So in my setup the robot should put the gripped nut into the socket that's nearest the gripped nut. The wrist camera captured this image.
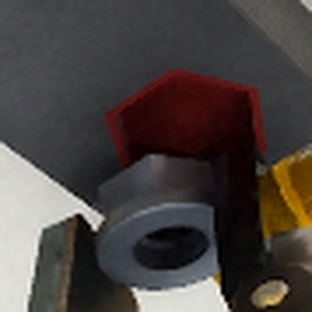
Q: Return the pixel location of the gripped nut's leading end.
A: [159, 191]

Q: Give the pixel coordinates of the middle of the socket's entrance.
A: [187, 132]

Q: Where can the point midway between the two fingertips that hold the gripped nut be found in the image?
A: [172, 228]

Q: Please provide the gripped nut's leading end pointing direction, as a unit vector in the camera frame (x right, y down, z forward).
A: [-0.16, -0.80, 0.57]

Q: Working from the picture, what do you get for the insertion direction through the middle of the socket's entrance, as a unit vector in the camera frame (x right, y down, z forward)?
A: [-0.08, -0.76, 0.65]

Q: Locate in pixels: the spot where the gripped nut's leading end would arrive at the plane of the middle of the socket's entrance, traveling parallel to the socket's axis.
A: [157, 174]

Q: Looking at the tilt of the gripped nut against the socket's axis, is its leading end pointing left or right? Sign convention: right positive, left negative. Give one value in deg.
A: -4

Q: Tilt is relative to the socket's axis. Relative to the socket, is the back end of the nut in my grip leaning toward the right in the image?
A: Yes

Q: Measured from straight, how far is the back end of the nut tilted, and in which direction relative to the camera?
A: 5°, away from the camera

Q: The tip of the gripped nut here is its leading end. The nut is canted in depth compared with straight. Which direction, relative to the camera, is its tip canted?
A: Toward the camera

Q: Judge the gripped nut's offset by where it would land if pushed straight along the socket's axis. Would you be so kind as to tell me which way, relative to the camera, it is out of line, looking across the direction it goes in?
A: Away from the camera
